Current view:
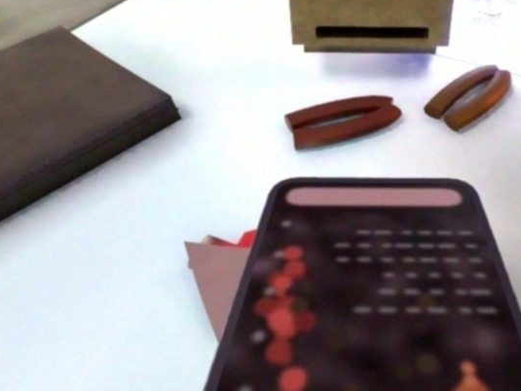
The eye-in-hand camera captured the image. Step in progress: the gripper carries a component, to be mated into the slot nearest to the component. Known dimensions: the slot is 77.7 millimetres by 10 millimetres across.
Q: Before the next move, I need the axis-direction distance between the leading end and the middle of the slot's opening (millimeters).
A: 163.7

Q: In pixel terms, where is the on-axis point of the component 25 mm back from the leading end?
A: (374, 227)

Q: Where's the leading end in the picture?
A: (373, 184)

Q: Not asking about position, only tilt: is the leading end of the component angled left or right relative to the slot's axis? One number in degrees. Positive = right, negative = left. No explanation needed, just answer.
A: -0.3

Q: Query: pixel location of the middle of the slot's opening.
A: (372, 33)

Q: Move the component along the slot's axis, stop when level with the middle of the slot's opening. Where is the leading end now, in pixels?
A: (372, 33)

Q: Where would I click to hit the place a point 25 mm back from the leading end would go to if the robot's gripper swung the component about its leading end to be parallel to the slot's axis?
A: (373, 232)

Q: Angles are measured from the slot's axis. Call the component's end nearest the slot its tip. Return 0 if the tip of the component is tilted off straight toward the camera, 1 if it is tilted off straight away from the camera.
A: 1

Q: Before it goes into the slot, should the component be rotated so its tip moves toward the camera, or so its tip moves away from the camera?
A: It should be rotated so its tip moves toward the camera.

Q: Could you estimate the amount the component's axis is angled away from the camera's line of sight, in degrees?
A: 34.2

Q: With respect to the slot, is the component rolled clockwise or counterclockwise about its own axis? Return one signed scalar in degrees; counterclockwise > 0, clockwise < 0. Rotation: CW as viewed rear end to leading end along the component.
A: 0.1
